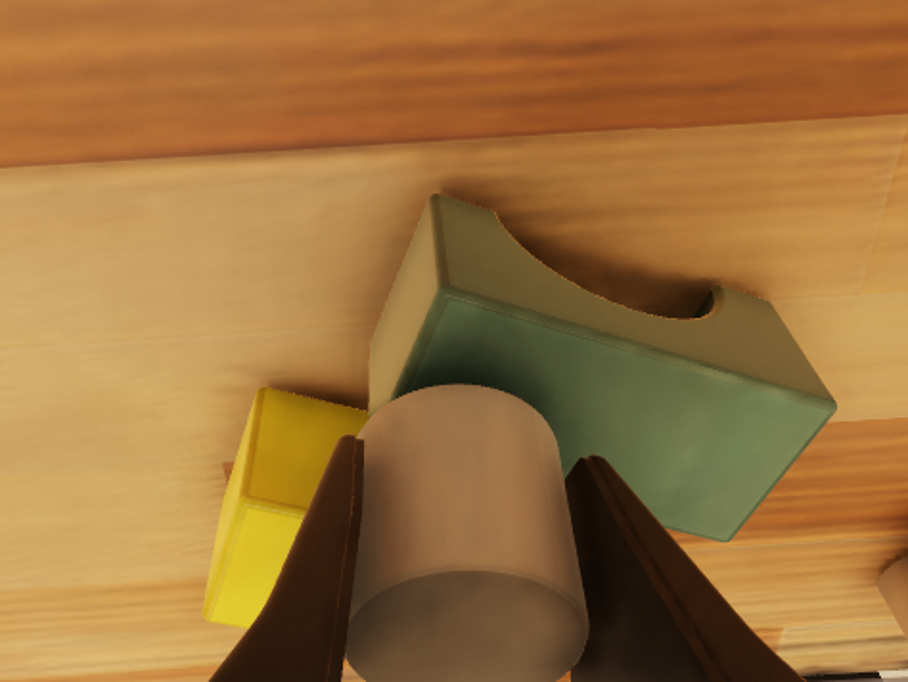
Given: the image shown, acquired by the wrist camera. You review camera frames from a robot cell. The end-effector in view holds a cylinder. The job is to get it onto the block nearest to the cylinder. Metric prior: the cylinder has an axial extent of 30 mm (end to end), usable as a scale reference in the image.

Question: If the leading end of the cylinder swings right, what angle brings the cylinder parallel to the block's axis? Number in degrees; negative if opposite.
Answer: -3
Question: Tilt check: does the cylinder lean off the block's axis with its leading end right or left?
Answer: right
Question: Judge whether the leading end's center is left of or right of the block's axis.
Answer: left
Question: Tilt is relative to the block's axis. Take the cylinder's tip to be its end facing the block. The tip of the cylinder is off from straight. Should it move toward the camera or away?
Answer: away
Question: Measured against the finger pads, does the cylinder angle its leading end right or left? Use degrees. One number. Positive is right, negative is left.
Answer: 0
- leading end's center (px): [454, 458]
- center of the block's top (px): [604, 434]
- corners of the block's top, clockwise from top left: [442, 287], [845, 407], [730, 548], [365, 460]
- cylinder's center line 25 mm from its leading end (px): [462, 610]
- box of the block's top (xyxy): [365, 287, 845, 548]
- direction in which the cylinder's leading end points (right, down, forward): [-0.01, -0.65, 0.76]
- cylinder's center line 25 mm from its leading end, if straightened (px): [470, 601]
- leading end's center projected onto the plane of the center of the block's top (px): [453, 445]
